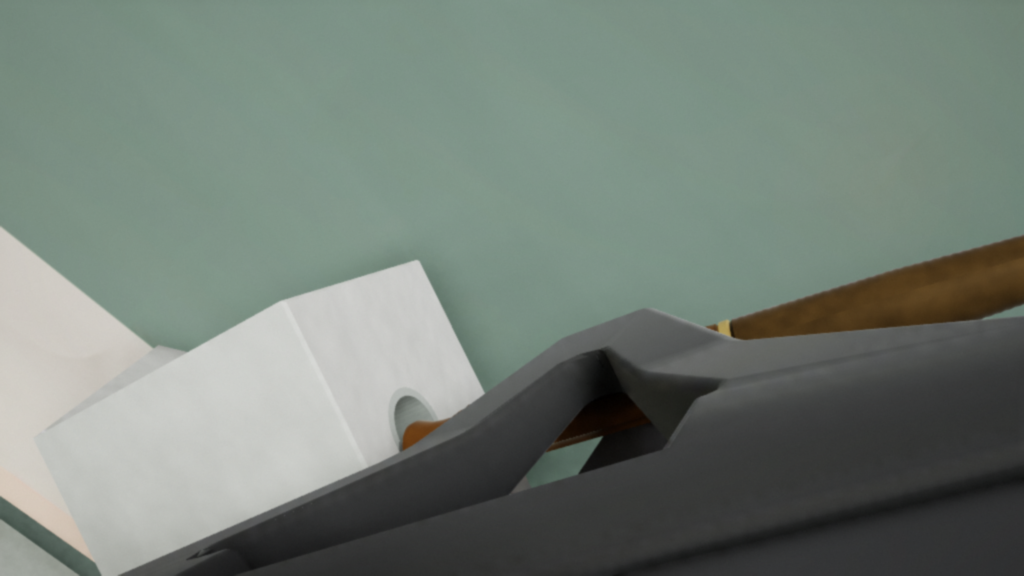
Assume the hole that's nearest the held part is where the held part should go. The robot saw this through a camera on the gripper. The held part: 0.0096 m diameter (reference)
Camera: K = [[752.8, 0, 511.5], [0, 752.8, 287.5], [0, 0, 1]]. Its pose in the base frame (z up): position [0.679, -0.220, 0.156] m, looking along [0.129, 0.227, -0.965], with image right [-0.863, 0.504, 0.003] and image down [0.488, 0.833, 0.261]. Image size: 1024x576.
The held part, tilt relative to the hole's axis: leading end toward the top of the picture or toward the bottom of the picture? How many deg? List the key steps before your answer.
Leading end at (419, 454)
50 mm back along its center line: (753, 351)
If it were straight, that would be at (740, 320)
The difference has a component of 33.9 px toward the bottom of the picture
At about 8.24 px/mm, that's 33.9 / 8.24 = 4.1 mm
Its tail end leans asin(4.1 / 50) = 5° that way, so its leading end points toward the top of the picture
=> 5 degrees up
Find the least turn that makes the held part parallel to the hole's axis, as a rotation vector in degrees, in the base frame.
[1, -2, 4]
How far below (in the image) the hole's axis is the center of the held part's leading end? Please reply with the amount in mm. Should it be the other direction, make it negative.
+3.5
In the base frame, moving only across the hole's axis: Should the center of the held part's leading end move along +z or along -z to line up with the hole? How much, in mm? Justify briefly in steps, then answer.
Move toward the bottom of the picture ≈ -3.5 mm, along [0.09, 0.92, 0.37]
Move to the far side ≈ 4.3 mm, along [-0.22, 0.38, -0.90]
z: -3.5 × 0.37 + 4.3 × -0.9 = -5.2 mm
=> 5.2 mm -z
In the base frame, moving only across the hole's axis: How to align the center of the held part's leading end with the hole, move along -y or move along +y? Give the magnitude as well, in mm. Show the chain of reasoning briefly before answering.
Move toward the bottom of the picture ≈ -3.5 mm, along [0.09, 0.92, 0.37]
Move to the far side ≈ 4.3 mm, along [-0.22, 0.38, -0.90]
y: -3.5 × 0.92 + 4.3 × 0.38 = -1.6 mm
=> 1.6 mm -y
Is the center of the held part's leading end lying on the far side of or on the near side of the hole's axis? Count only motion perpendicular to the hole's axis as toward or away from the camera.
Near side
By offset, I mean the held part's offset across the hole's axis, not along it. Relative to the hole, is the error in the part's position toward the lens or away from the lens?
Toward the lens
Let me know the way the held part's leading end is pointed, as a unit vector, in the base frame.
[0.96, -0.08, -0.27]
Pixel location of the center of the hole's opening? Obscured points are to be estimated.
(417, 429)
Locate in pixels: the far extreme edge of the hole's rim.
(435, 423)
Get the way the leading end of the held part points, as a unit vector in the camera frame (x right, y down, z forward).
[-0.87, 0.33, 0.37]
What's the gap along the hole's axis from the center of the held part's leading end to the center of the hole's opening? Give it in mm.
1.4 mm
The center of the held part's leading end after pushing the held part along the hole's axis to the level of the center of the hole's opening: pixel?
(411, 457)
